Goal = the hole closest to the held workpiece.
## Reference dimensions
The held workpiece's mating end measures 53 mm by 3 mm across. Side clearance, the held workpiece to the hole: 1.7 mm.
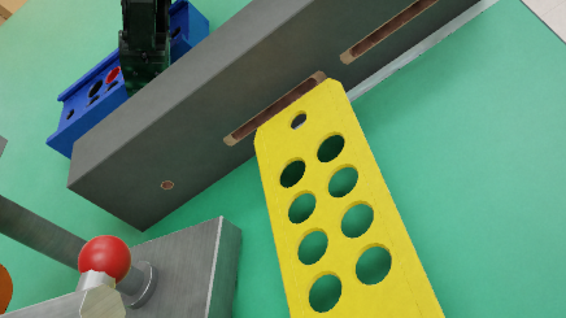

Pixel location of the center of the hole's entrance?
x=273, y=109
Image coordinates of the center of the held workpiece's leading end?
x=293, y=104
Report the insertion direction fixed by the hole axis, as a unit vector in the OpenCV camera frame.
[-0.15, -0.64, 0.75]
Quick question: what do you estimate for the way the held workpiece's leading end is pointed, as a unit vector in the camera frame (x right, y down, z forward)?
[-0.16, -0.63, 0.76]
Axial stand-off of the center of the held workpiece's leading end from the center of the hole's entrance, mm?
16.4 mm
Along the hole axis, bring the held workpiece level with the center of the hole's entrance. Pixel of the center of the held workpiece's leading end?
x=287, y=85
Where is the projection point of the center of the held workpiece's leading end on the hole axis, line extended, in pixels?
x=278, y=129
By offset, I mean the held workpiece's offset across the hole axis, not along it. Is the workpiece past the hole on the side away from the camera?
No
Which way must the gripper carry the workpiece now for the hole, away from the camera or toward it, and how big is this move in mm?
Away from the camera, 13.5 mm.
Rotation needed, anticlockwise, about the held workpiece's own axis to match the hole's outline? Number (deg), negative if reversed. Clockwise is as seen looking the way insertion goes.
0.4
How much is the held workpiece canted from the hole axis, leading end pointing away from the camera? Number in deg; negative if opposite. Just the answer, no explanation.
0.6
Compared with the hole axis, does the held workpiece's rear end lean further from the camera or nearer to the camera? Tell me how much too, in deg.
Nearer, 0.6°
